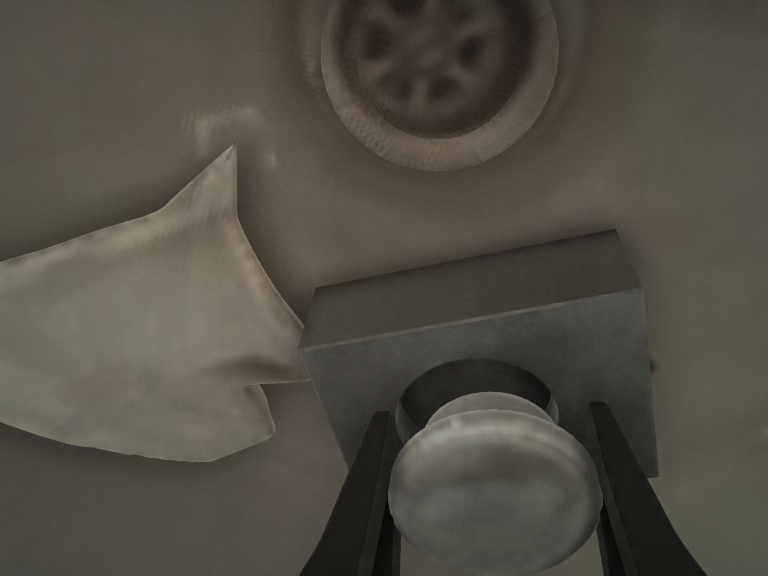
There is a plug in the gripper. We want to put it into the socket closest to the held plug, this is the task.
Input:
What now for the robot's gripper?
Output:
Swing the plug's back end 4° away from the camera, pivoting on its leading end. Shift the plug 3 mm left and 2 mm away from the camera. Then slide it straight in.
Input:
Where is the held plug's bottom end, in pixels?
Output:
[490, 447]
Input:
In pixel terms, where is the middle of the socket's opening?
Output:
[475, 421]
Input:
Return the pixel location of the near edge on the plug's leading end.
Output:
[486, 390]
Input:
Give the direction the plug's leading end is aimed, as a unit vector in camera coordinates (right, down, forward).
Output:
[0.10, -0.48, 0.87]
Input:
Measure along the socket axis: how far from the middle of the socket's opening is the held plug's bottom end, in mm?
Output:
10 mm
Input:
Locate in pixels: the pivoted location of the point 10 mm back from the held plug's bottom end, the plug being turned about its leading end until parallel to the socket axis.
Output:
[493, 483]
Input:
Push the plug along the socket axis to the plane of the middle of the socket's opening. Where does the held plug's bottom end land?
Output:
[487, 416]
